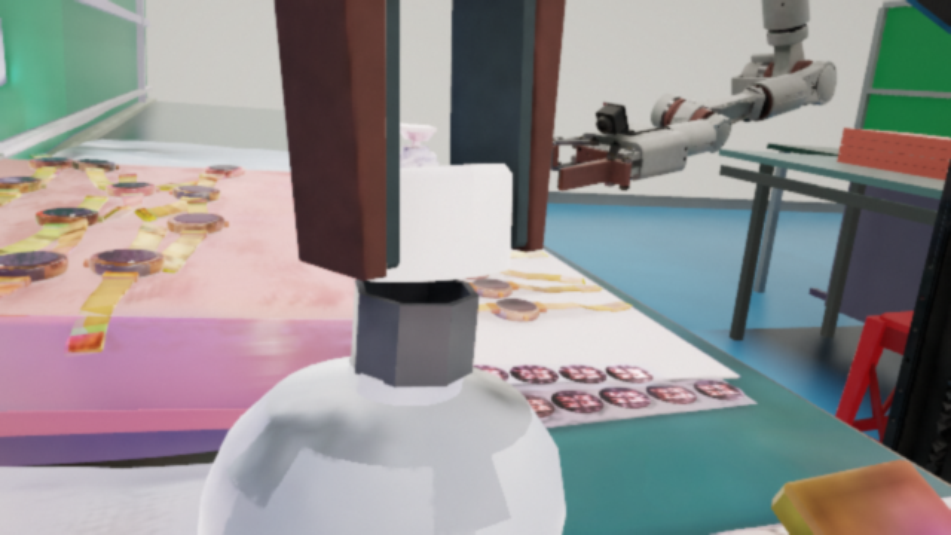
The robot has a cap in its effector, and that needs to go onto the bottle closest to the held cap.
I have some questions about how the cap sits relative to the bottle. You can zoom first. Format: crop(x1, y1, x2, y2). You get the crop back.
crop(270, 110, 570, 410)
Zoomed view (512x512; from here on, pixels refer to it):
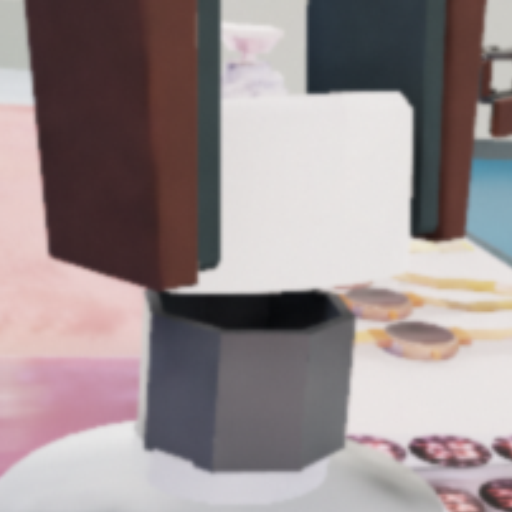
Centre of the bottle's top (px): [248, 303]
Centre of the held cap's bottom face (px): [280, 274]
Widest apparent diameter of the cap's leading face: 261 px
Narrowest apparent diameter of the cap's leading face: 31 px
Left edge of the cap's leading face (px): [149, 283]
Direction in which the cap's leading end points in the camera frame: [0.06, 0.99, 0.11]
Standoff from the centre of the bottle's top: 3.5 mm
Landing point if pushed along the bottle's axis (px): [277, 306]
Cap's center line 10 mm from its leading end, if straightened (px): [287, 183]
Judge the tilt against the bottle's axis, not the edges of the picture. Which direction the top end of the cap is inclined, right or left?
It is inclined to the left.
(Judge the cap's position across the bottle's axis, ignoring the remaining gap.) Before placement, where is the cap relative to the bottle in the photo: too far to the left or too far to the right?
It's too far to the right.
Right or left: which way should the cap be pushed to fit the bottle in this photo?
It should be pushed to the left.
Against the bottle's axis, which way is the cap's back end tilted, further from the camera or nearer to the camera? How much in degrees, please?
8 deg further
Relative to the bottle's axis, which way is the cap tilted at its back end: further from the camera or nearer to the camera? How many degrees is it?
8 deg further
